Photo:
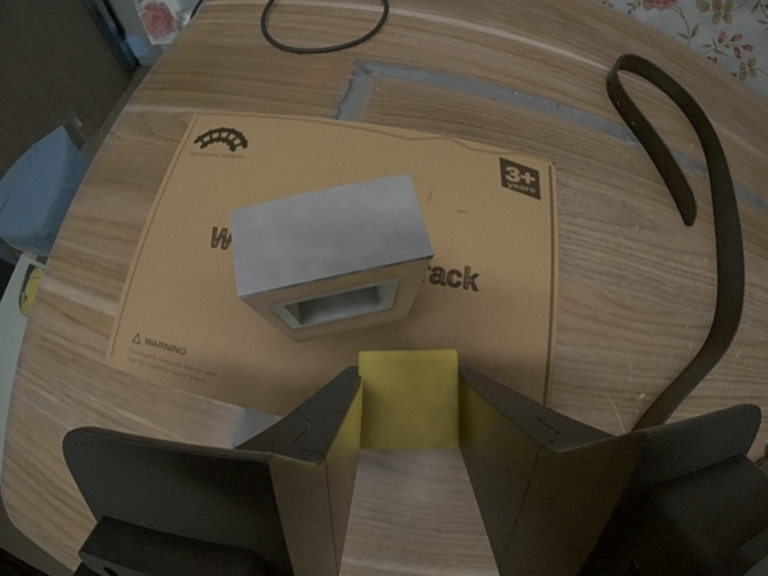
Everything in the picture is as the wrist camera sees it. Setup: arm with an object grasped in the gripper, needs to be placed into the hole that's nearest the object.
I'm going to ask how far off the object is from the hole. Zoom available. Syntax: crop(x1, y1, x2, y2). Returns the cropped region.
crop(260, 110, 650, 500)
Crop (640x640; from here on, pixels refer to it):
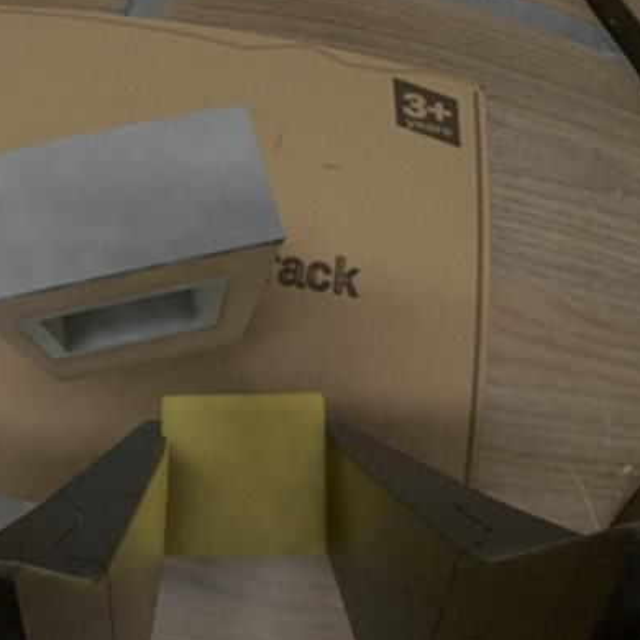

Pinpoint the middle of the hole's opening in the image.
[129, 323]

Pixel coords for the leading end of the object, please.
[244, 402]

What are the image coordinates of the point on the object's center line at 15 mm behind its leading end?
[245, 488]

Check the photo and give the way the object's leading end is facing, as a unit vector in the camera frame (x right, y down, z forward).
[0.00, -0.96, 0.28]

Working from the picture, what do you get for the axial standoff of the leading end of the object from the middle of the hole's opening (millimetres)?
18.3

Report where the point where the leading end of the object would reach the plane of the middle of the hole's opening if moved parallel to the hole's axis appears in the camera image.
[220, 303]

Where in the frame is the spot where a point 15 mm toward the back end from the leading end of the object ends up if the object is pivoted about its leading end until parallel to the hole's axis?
[265, 485]

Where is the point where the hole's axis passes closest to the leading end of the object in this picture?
[150, 423]

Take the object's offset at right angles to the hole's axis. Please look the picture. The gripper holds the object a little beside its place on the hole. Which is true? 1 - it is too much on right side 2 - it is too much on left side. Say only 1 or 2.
1

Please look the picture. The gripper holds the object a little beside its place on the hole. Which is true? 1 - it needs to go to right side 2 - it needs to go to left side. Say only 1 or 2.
2

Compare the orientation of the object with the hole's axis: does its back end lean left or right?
Left

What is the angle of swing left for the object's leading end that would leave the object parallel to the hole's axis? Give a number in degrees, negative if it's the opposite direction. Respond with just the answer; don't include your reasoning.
13

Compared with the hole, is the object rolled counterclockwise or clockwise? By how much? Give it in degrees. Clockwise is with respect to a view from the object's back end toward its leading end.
8° counterclockwise

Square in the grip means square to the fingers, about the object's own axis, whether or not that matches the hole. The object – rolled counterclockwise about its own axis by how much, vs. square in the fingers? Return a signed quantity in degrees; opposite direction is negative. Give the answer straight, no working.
8
